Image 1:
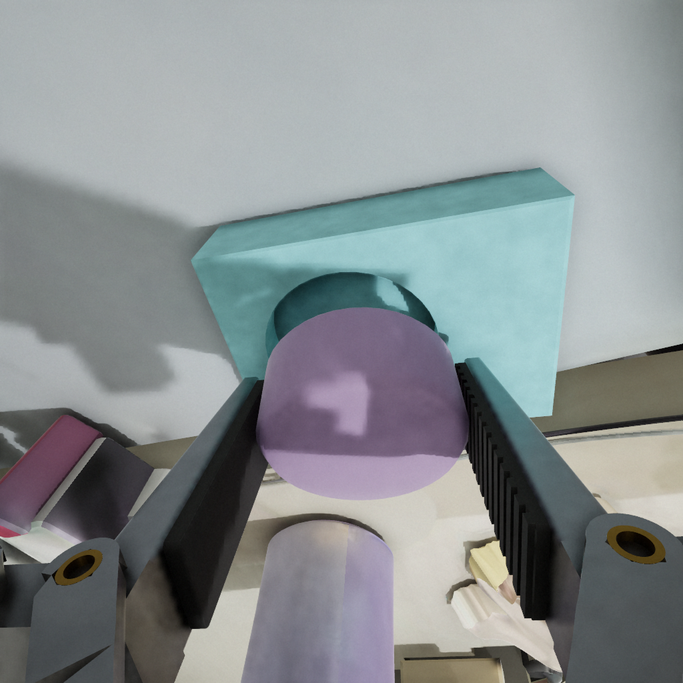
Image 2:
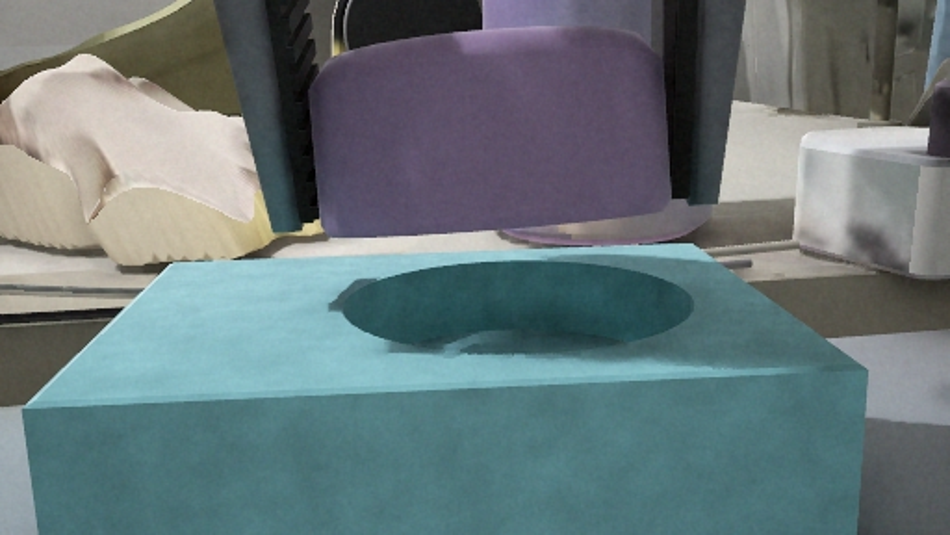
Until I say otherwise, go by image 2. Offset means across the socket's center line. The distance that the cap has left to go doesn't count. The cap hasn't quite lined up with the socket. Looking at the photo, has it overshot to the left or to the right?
It has overshot to the left.
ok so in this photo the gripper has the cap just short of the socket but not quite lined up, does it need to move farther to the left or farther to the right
farther to the right
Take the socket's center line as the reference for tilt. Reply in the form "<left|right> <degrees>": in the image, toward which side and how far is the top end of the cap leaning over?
left 3.5
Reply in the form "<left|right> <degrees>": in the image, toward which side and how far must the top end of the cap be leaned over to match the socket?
right 3.5
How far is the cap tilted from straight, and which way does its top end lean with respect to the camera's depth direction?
8.2 degrees, top end away from the camera
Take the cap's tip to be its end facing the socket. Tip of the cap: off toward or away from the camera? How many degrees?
Toward, 8.2°
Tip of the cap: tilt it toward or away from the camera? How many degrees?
Away, 8.2°
